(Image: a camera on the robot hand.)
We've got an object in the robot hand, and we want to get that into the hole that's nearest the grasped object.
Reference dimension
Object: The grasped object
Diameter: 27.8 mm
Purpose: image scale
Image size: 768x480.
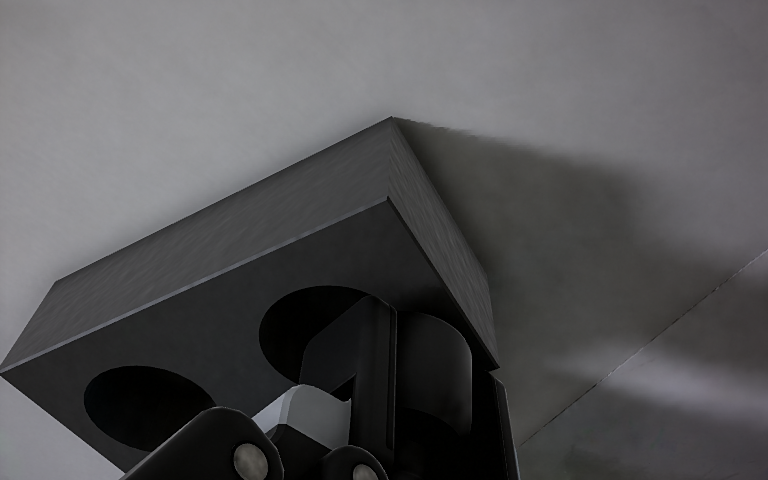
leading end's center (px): (406, 352)
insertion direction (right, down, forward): [0.03, -0.60, 0.80]
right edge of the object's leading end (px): (471, 360)
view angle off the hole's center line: 46 degrees
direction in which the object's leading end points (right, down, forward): [0.10, -0.65, 0.75]

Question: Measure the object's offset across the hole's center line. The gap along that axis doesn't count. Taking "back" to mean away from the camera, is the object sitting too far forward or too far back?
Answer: too far forward

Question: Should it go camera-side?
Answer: No.

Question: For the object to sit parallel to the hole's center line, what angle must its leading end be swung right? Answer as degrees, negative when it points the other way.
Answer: -4

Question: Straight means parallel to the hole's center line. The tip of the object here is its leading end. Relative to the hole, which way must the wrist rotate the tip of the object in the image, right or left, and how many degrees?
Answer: Left, 4 degrees
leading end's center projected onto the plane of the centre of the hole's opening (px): (406, 343)
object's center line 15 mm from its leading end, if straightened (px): (406, 408)
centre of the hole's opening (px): (333, 342)

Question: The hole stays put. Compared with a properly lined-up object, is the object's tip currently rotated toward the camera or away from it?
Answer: The tip is rotated 5° toward the camera.

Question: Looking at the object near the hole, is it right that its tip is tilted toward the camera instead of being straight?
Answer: Yes
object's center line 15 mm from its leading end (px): (400, 412)
